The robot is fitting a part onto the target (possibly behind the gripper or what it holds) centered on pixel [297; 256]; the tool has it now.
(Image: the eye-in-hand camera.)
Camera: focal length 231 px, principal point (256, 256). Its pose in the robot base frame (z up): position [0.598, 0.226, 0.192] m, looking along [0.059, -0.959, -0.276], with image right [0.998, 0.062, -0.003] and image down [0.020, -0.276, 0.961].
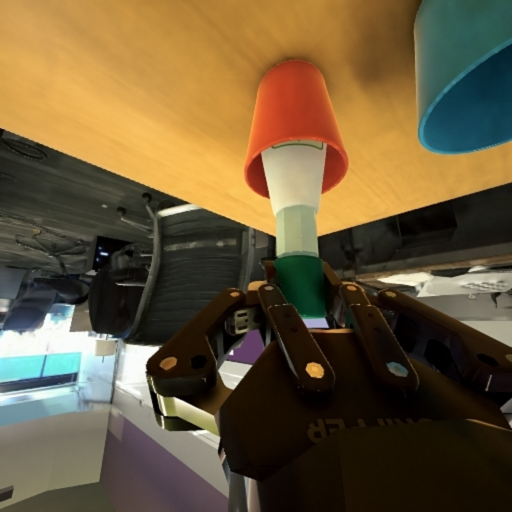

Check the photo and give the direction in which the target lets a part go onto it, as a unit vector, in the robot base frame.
[0.00, 0.00, -1.00]
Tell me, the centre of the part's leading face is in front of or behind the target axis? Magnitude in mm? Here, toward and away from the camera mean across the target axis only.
Hard to tell from this view: probably between 4 mm in front and 8 mm behind. I'd look again from closer, or from another side.
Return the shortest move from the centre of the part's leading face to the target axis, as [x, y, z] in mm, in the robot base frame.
[-0.5, 1.7, 0.0]
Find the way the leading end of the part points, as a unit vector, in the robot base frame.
[0.03, -0.01, -1.00]
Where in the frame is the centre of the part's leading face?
(297, 261)
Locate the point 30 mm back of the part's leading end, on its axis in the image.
(299, 305)
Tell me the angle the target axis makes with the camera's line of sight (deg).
74 degrees
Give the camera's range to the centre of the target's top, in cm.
16.3 cm
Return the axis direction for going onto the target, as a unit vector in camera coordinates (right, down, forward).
[0.00, -0.96, 0.28]
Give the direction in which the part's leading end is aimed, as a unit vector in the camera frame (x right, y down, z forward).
[0.03, -0.96, 0.29]
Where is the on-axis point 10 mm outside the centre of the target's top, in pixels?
(298, 271)
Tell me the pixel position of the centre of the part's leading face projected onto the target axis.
(297, 260)
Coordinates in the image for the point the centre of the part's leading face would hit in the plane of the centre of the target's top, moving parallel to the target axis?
(297, 257)
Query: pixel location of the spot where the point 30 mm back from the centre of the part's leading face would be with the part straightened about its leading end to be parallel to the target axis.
(300, 305)
